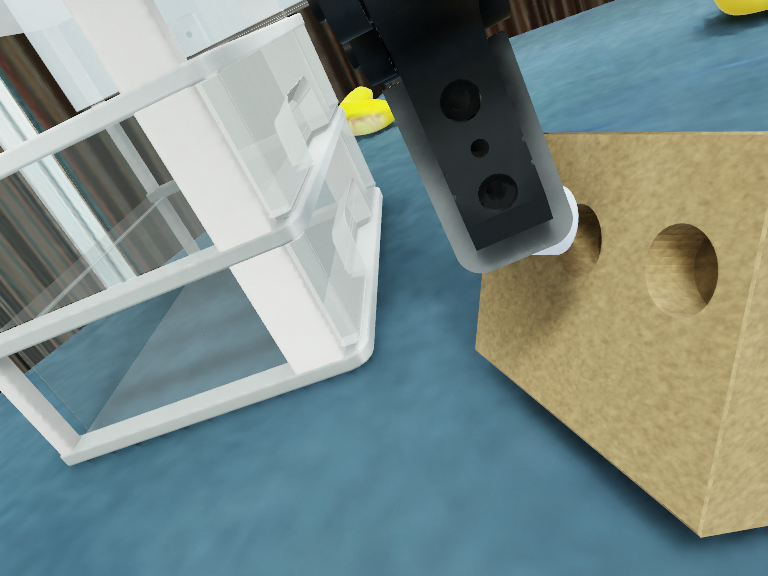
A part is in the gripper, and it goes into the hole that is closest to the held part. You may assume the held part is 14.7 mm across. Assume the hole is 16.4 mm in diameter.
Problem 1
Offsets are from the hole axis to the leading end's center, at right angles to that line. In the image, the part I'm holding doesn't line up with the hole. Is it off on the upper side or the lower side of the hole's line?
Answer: upper

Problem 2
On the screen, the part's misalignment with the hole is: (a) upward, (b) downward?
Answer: (a) upward

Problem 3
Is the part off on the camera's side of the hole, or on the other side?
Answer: the camera's side

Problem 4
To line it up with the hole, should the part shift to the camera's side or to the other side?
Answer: the other side

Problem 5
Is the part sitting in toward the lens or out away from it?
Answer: in
